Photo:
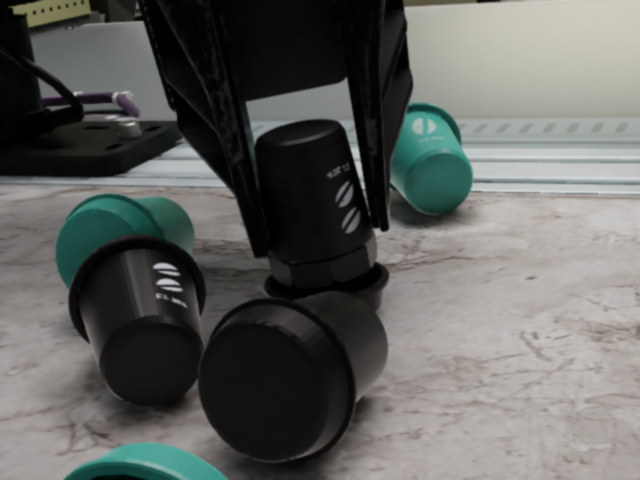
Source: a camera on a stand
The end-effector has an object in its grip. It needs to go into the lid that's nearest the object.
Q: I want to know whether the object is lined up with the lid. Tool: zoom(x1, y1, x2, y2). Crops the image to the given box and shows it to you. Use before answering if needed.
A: zoom(190, 40, 450, 300)
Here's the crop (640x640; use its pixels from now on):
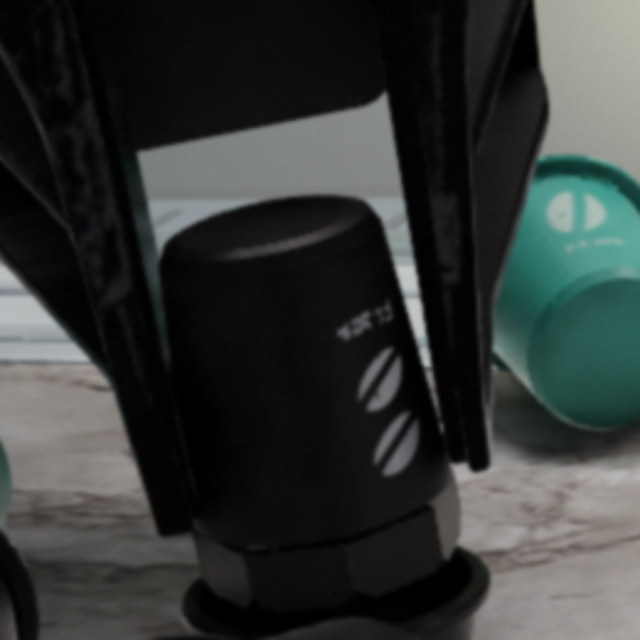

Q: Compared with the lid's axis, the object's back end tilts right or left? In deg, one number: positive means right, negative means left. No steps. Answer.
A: -5

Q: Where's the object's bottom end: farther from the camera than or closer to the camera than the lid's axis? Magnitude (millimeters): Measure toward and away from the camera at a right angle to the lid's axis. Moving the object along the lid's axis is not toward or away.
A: farther, 0.1 mm

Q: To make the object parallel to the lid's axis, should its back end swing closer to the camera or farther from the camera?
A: farther

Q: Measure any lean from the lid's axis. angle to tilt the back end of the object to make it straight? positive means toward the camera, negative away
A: -2°

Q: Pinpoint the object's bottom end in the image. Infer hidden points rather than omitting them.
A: x=335, y=558

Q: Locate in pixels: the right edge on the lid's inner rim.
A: x=472, y=569

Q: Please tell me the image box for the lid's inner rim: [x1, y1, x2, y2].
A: [198, 536, 471, 636]

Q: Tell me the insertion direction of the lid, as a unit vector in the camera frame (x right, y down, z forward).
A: [0.10, 0.94, 0.32]

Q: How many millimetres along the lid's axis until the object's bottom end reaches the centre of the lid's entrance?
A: 3.2 mm

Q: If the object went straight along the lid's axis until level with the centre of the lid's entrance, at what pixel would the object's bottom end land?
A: x=338, y=583
